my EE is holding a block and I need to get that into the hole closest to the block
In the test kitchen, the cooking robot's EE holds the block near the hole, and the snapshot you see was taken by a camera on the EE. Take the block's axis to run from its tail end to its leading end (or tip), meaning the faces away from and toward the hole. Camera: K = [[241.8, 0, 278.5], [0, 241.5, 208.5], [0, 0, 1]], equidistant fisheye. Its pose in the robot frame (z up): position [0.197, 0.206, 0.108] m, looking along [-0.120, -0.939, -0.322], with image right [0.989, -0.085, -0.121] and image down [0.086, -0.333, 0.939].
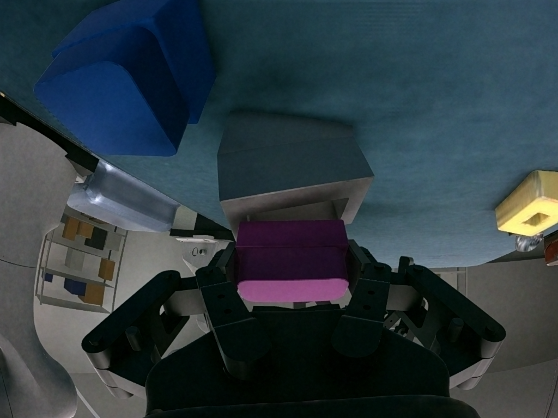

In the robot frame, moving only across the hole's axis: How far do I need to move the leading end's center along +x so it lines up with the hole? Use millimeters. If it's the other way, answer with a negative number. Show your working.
Move right ≈ 6.9 mm, along [0.94, 0.04, -0.34]
Move to the far side ≈ -1.0 mm, along [0.10, -0.98, 0.16]
x: 6.9 × 0.94 + -1.0 × 0.1 = 6.4 mm
So: 6.4
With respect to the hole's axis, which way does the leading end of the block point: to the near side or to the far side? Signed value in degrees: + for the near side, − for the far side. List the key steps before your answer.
If it were straight, the block would be seen about 66° from end-on
It's seen about 51° from end-on
Its tail end leans 66 - 51 = 15° to the near side, so its leading end points to the far side
So: -15
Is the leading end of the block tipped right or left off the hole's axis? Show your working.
Leading end at (291, 236)
30 mm back along its center line: (292, 278)
If it were straight, that would be at (302, 281)
The difference has a component of 8.0 px left
At about 1.75 px/mm, that's 8.0 / 1.75 = 4.6 mm
Its tail end leans asin(4.6 / 30) = 9° that way, so its leading end points right
So: Right
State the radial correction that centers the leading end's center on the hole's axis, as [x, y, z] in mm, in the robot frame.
[6.4, 1.3, -2.5]
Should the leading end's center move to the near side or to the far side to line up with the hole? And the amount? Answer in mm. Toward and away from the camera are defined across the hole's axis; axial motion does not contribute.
Near side, 1.0 mm
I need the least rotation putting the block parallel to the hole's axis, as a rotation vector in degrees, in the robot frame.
[14, 9, -7]
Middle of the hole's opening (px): (298, 219)
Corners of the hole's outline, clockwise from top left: (246, 215), (349, 197), (339, 222), (252, 238)
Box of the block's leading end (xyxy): [238, 218, 344, 251]
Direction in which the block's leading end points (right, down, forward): [0.01, -0.71, 0.71]
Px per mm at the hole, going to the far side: 0.7
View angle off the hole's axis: 63°
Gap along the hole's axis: 10.4 mm
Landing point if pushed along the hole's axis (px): (288, 222)
